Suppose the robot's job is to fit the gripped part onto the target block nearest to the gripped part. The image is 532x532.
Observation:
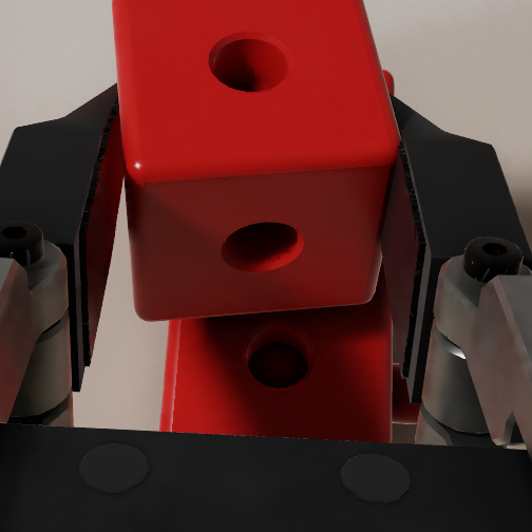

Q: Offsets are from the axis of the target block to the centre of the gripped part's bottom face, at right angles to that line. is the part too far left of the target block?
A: yes
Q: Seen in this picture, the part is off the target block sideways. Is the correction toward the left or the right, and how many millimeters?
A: Toward the right, 7.1 mm
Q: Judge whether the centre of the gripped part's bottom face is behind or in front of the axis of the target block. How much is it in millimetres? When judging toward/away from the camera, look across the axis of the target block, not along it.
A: 0.5 mm behind
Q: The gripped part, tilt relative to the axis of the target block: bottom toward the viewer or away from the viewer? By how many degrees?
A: 14° toward
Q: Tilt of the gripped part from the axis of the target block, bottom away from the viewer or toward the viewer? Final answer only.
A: Toward
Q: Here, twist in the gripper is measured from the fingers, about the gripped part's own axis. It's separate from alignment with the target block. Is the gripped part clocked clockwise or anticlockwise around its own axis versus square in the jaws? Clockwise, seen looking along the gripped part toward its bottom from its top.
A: Anticlockwise
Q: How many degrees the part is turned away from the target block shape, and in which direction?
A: 10° counterclockwise
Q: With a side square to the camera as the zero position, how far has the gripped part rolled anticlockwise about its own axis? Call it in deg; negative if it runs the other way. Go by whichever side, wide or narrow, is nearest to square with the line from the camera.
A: 9
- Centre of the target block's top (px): x=286, y=248
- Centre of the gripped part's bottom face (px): x=242, y=223
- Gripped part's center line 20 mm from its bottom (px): x=246, y=136
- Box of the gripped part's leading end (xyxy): [122, 131, 374, 328]
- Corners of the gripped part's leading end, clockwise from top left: x=122, y=146, x=334, y=131, x=374, y=308, x=136, y=328
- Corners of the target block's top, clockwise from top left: x=197, y=55, x=394, y=66, x=390, y=473, x=161, y=457
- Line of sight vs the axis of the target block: 22°
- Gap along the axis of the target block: 7.8 mm
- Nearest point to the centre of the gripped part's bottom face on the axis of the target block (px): x=288, y=229
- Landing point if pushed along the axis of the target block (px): x=241, y=242
